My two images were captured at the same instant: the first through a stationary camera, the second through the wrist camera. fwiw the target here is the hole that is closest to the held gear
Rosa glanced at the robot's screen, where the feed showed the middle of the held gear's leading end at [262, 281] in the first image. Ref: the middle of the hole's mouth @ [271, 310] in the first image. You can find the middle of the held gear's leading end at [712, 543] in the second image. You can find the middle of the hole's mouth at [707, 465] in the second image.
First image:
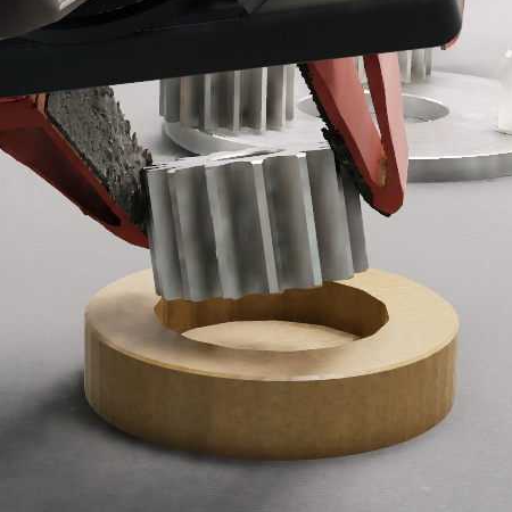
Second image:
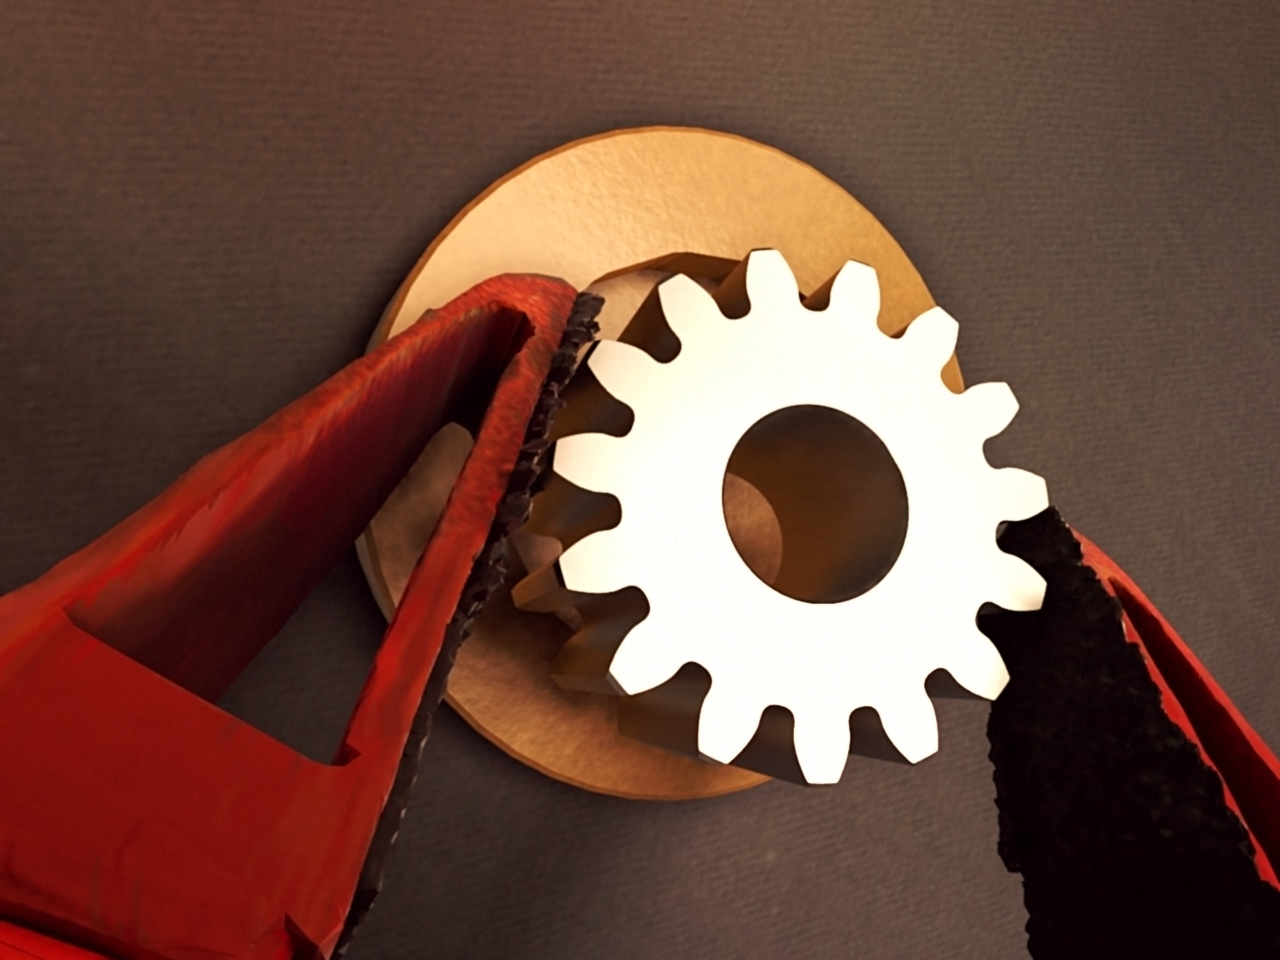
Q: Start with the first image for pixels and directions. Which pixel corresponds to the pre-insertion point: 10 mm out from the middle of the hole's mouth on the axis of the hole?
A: [273, 263]
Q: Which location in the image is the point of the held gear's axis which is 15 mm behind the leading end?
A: [252, 206]
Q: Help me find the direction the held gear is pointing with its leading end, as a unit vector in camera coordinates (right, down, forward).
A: [0.13, 0.99, 0.10]
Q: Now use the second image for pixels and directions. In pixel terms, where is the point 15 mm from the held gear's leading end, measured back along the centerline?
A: [767, 521]
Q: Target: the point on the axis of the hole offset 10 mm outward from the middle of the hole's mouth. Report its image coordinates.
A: [749, 465]
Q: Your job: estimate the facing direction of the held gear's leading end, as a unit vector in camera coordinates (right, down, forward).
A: [-0.25, 0.19, 0.95]
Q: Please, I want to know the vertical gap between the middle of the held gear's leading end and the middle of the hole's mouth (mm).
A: 8.9
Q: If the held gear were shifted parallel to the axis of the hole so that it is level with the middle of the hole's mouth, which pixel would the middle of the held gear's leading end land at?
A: [676, 537]
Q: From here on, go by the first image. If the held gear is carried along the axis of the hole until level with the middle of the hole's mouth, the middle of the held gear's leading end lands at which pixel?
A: [261, 324]
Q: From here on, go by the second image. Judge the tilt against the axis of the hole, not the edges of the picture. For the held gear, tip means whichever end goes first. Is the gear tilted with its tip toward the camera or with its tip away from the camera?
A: It's tilted 8° with its tip away from the camera.
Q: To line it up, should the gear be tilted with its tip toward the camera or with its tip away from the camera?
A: Tilt it 8° with its tip toward the camera.
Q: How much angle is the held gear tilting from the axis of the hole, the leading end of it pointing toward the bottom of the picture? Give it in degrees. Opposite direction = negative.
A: 11
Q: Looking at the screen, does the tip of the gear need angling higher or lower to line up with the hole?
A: Higher
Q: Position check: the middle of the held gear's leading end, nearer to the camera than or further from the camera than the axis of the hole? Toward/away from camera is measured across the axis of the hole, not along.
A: Nearer
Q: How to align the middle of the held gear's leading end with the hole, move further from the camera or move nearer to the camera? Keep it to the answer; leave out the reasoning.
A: Further
